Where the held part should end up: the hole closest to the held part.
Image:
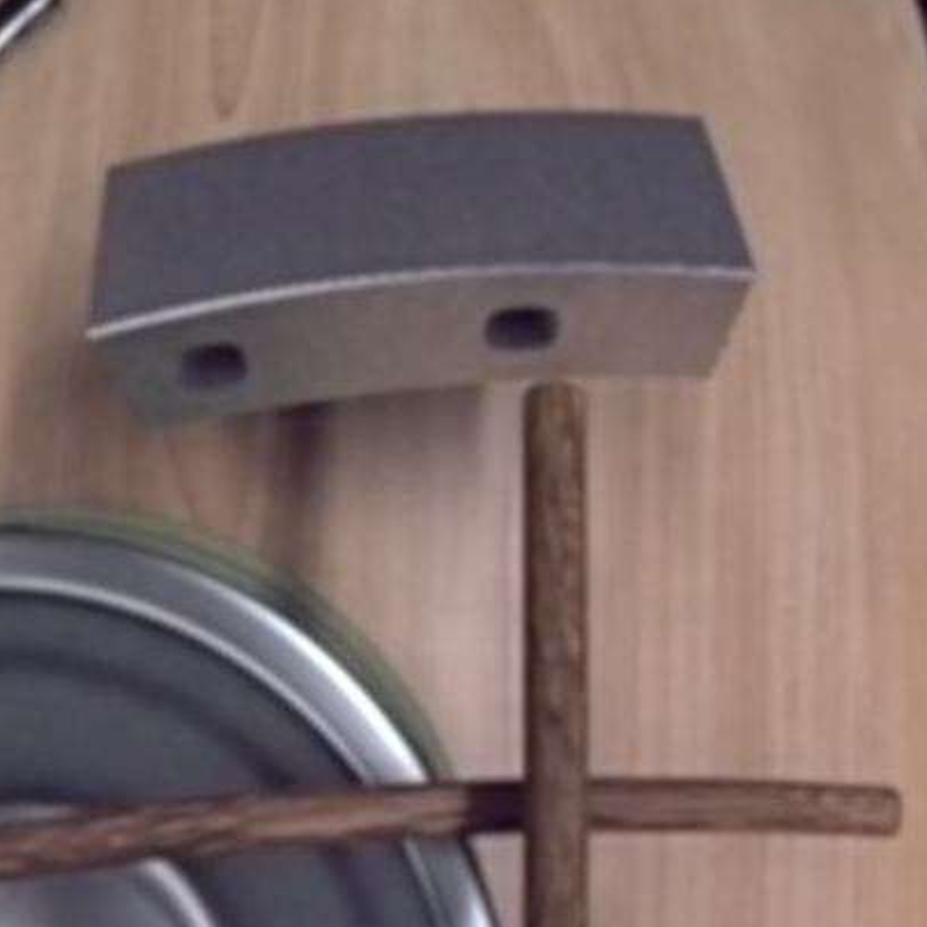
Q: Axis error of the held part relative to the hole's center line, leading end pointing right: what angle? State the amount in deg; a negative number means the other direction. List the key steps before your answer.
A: Leading end at [553, 396]
50 mm back along its center line: [554, 780]
If it were straight, that would be at [612, 779]
The difference has a component of 57.6 px left
At about 9.53 px/mm, that's 57.6 / 9.53 = 6.0 mm
Its back end leans asin(6.0 / 50) = 7° that way, so its leading end points right
Final answer: 7
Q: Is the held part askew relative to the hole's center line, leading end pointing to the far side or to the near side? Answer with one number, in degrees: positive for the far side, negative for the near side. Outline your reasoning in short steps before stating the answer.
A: If it were straight, the held part would be seen about 54° from end-on
It's seen about 53° from end-on
Its back end leans 54 - 53 = 1° to the near side, so its leading end points to the far side
Final answer: 1
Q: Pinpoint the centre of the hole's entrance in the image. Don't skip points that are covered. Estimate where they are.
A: [522, 329]
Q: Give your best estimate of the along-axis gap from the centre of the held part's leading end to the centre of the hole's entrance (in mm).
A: 11.8 mm
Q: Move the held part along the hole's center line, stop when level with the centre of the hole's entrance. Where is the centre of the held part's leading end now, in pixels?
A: [541, 327]
